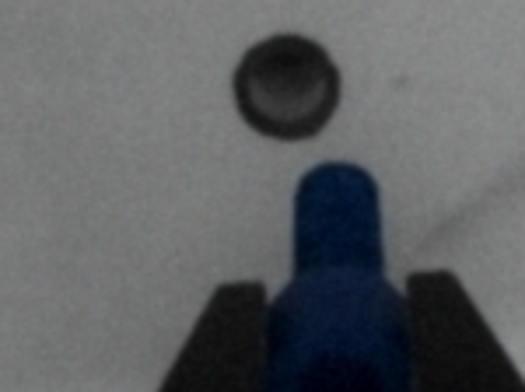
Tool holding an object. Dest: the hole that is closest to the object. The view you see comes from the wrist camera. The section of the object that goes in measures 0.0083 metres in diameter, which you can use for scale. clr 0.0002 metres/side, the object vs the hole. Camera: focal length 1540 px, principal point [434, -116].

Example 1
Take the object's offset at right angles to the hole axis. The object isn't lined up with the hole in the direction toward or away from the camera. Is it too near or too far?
Too far

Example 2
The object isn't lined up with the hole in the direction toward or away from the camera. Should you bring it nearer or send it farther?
Nearer

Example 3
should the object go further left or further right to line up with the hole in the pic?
further left

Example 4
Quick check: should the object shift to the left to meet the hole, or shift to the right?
It should shift to the left.

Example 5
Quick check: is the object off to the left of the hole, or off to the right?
It's off to the right.

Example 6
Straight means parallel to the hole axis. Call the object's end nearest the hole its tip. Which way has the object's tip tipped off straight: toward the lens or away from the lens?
Toward the lens, by 12.7°.

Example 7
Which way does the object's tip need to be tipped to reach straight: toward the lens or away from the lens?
Away from the lens, by 12.7°.

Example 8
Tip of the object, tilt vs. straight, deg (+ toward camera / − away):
12.7°
